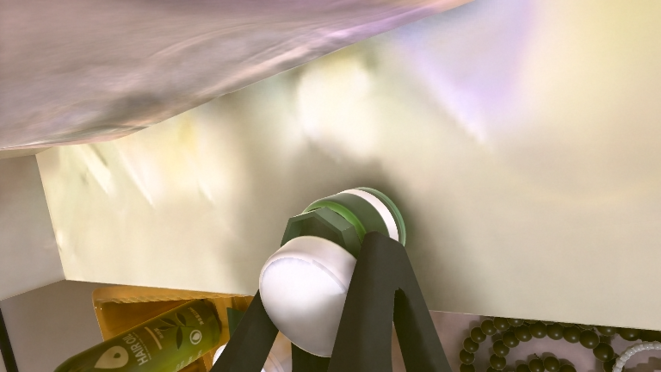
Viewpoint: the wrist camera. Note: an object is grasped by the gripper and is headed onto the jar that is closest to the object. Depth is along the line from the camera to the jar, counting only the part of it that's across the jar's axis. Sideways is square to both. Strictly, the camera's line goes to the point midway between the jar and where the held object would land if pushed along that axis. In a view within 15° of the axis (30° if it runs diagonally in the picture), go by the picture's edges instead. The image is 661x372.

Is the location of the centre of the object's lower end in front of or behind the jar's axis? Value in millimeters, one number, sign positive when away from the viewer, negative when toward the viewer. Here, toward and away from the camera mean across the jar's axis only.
-1.5
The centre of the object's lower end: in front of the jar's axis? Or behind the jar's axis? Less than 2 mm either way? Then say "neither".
neither
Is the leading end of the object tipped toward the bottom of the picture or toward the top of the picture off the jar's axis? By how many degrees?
Up, 10 degrees
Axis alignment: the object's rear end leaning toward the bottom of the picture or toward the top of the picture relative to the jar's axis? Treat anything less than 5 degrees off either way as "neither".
Down
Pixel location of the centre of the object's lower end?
(324, 287)
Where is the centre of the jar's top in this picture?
(314, 256)
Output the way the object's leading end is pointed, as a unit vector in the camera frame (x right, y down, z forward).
[0.51, -0.34, 0.79]
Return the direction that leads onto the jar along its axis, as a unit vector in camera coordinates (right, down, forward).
[0.60, -0.19, 0.77]
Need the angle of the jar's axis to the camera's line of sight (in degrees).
45 degrees
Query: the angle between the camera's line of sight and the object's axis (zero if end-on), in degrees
47 degrees
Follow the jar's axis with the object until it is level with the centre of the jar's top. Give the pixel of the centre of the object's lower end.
(332, 282)
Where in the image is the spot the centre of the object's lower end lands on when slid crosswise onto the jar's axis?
(305, 260)
